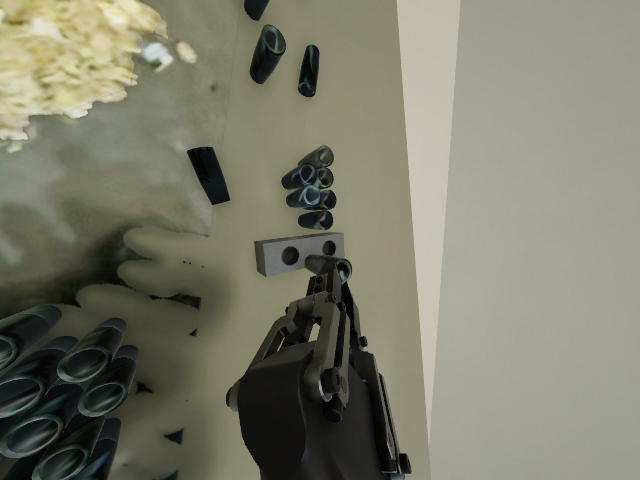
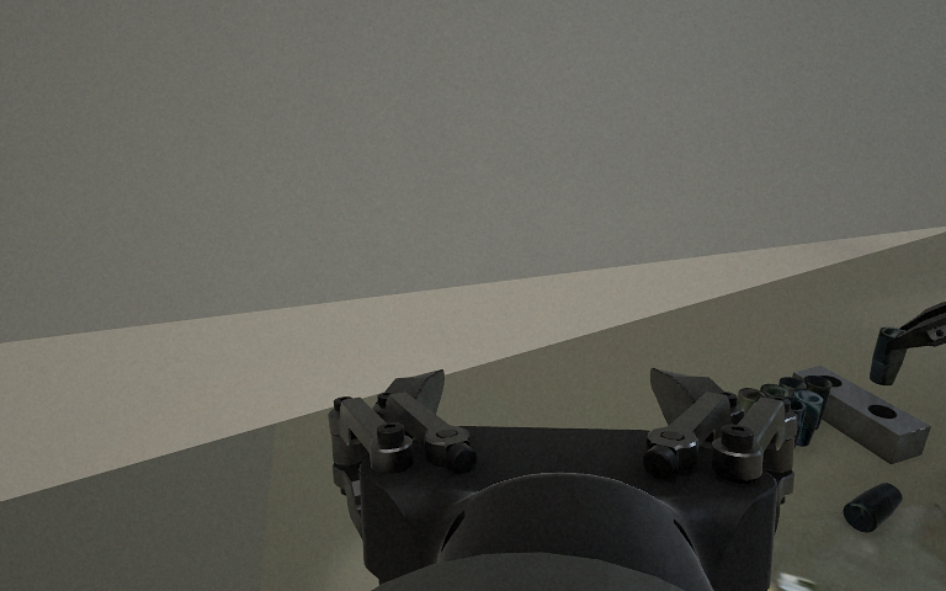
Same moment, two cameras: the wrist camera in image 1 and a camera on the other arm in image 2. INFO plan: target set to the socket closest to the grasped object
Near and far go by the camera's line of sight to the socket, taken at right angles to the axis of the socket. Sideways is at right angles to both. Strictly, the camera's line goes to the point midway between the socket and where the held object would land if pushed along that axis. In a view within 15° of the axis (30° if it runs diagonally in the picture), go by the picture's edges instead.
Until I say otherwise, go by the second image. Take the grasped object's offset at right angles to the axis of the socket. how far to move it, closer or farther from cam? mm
closer, 12 mm

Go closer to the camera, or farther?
Closer.

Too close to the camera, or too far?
Too far.

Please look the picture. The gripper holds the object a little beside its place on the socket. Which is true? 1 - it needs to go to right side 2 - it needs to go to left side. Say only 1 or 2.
1
